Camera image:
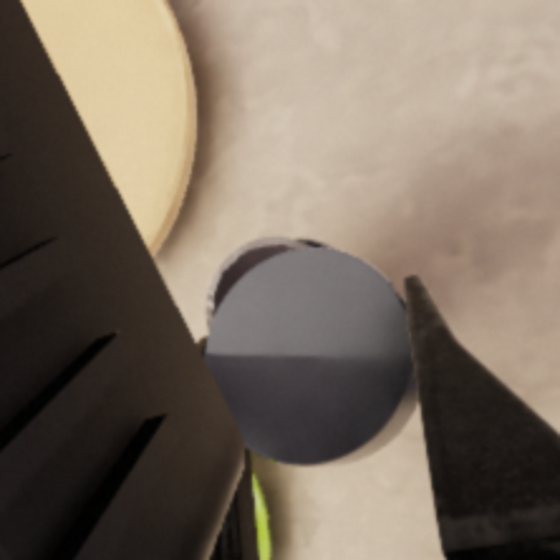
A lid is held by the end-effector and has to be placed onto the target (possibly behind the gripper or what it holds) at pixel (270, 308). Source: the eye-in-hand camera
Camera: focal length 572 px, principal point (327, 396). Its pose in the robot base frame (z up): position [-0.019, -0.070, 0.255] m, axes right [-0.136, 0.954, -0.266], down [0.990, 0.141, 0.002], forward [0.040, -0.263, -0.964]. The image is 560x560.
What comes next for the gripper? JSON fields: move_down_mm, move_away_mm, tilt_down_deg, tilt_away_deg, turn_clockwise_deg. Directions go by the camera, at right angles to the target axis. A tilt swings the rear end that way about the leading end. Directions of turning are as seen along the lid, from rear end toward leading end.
{"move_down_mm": -10.3, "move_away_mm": 25.0, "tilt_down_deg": 5, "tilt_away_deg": -4, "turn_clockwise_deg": 0}
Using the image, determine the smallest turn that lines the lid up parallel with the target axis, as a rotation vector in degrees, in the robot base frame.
[-3, 6, 0]
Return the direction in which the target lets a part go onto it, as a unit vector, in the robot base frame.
[0.00, 0.00, -1.00]
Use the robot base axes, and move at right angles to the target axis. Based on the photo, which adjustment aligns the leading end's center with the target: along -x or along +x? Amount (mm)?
14.4 mm -x
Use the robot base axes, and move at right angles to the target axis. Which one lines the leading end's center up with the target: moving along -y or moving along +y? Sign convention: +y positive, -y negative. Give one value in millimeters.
-22.9
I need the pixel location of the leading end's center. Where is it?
(326, 366)
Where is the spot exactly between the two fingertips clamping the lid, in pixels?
(313, 326)
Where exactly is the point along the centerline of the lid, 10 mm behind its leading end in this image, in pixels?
(313, 360)
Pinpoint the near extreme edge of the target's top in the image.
(337, 328)
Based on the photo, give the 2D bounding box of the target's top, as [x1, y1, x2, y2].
[204, 236, 340, 380]
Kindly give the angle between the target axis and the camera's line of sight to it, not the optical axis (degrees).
23
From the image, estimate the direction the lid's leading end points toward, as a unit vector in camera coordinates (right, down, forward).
[0.30, 0.11, 0.95]
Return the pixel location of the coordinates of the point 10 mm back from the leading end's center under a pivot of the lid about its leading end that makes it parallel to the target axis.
(315, 364)
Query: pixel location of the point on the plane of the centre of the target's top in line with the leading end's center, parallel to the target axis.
(341, 369)
